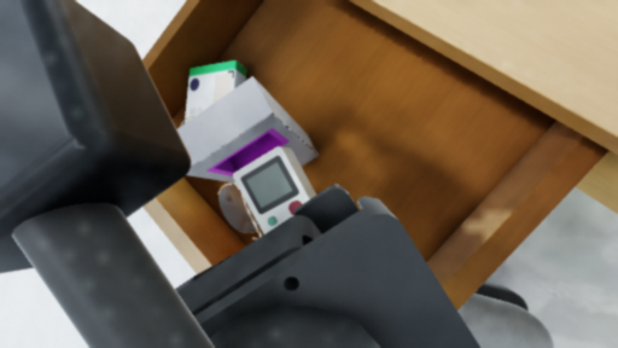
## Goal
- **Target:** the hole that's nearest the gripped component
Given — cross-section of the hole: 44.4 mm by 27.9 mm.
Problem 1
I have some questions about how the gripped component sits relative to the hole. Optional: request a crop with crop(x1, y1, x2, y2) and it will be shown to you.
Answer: crop(160, 70, 310, 220)
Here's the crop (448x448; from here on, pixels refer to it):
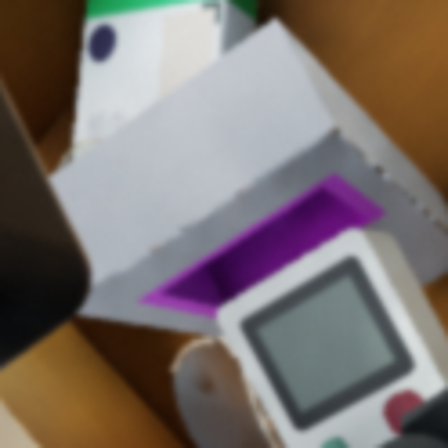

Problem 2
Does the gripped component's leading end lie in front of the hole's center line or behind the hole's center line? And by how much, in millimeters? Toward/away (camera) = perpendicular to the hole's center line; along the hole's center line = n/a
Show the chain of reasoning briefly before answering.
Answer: Leading end at (303, 267), hole at (270, 254)
Gap along the axis ≈ 5.9 mm
Pushed straight in, it lands at (293, 247)
Its miss has a component of 3.6 px away from the viewer
Scale that way ≈ 1.68 px/mm
Offset = 3.6 / 1.68 = 2.1 mm
Answer: behind, 2.1 mm

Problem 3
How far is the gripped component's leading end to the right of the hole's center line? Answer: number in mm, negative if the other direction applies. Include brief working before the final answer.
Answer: Leading end at (303, 267), hole at (270, 254)
Gap along the axis ≈ 5.9 mm
Pushed straight in, it lands at (293, 247)
Its miss has a component of 24.2 px to the right
Scale that way ≈ 4.28 px/mm
Offset = 24.2 / 4.28 = 5.7 mm
Answer: 5.7

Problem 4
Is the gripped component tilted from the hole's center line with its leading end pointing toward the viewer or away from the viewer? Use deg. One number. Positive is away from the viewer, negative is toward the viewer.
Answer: -11

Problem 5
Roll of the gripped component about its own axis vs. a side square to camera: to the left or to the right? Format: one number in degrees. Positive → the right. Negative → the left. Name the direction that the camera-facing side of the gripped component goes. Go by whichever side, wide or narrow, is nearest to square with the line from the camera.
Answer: -20

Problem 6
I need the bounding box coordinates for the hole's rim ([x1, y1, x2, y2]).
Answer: [158, 187, 369, 309]

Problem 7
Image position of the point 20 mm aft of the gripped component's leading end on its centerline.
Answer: (344, 341)

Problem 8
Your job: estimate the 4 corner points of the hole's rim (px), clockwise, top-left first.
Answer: (158, 293), (323, 187), (369, 219), (226, 309)

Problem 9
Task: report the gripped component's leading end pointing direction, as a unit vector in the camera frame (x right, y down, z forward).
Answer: [-0.48, -0.88, 0.03]

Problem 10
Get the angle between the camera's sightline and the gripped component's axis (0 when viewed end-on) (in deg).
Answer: 80°

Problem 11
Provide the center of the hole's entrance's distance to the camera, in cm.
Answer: 17.7 cm
